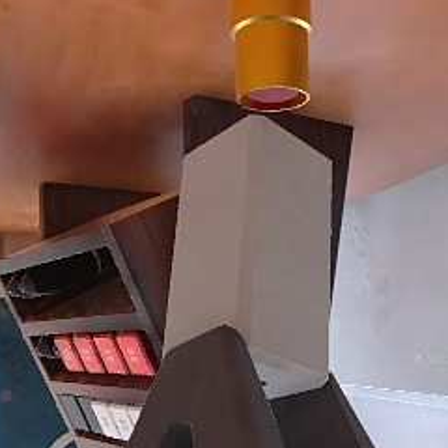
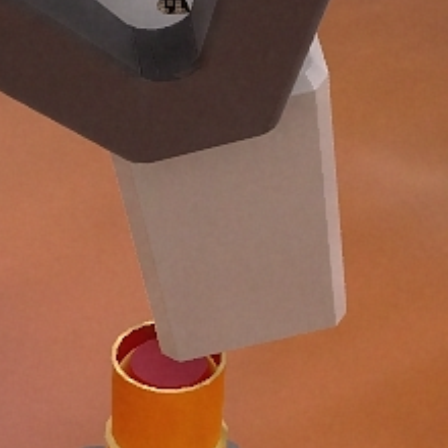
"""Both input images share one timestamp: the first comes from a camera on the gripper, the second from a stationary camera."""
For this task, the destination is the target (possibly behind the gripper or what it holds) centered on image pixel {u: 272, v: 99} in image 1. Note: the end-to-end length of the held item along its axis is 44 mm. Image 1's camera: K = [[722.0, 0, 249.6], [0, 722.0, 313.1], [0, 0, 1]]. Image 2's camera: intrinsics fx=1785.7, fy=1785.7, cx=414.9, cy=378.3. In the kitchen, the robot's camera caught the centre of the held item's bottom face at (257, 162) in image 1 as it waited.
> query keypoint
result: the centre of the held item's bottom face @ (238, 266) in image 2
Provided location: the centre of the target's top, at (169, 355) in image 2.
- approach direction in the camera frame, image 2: [-0.11, 0.76, 0.64]
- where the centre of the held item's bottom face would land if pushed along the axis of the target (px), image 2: (234, 326)
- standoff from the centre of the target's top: 9 mm
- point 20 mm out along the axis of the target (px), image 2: (173, 214)
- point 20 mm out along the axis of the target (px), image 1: (276, 211)

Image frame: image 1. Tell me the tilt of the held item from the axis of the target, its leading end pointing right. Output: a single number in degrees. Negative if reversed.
4

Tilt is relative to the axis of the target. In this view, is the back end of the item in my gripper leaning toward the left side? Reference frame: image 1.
Yes
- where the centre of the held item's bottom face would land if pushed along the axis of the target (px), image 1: (256, 115)
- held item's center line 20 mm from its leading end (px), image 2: (220, 164)

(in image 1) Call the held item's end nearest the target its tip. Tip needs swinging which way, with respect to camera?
Toward the camera.
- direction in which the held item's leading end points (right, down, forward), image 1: [0.06, -0.92, 0.39]

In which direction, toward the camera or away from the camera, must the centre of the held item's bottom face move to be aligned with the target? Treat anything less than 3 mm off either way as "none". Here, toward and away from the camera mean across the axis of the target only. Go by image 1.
toward

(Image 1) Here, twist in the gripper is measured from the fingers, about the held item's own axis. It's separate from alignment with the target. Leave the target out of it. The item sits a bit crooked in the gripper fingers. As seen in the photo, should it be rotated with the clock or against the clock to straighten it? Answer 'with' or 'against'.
with

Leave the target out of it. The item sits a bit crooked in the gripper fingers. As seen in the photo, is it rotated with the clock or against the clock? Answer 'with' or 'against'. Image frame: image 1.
against
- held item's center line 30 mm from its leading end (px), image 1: (248, 306)

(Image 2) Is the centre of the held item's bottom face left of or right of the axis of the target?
right
